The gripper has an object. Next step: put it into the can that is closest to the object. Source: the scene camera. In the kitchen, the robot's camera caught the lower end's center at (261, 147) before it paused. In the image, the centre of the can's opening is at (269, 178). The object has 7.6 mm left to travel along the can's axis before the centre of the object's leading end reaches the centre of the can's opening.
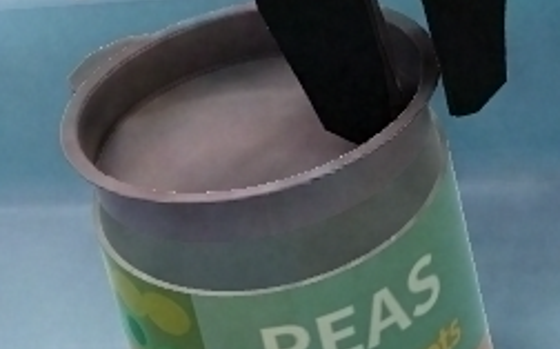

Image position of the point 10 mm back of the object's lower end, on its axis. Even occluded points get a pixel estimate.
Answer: (249, 97)
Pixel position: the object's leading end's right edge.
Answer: (430, 104)
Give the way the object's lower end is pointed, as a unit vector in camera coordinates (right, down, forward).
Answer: [0.24, 0.81, 0.54]
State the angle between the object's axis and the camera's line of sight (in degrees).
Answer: 60
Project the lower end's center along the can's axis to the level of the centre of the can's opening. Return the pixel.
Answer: (270, 181)
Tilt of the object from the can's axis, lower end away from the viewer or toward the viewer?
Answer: toward
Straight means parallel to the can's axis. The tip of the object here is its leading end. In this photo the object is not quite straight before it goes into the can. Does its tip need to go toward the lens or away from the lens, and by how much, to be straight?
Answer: Away from the lens, 7°
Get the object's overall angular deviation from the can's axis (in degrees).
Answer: 7
